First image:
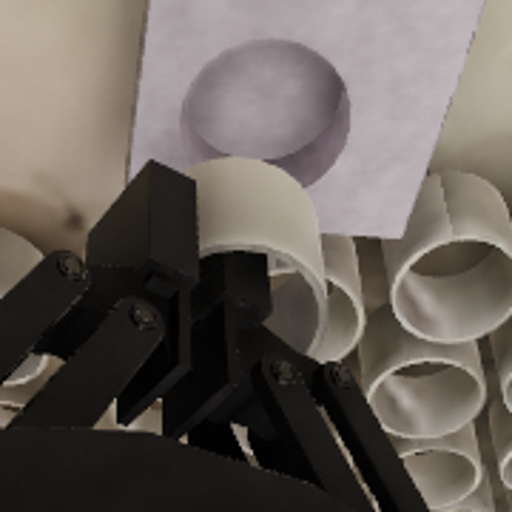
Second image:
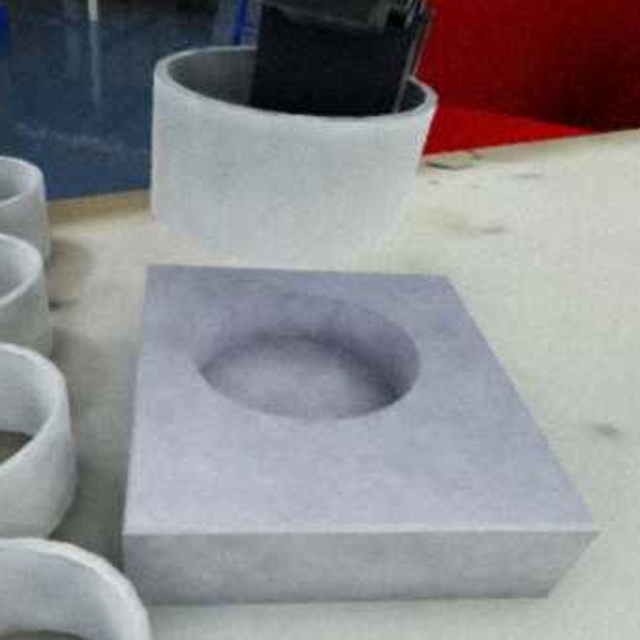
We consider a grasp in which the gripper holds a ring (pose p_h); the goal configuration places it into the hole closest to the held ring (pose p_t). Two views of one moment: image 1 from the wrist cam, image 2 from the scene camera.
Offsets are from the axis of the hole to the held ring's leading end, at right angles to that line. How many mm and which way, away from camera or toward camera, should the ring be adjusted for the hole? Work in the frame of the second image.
4 mm toward the camera.

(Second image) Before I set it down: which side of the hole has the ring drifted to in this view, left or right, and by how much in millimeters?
Left, 8 millimeters

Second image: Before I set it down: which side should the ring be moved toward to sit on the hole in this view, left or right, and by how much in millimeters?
Right, 8 millimeters
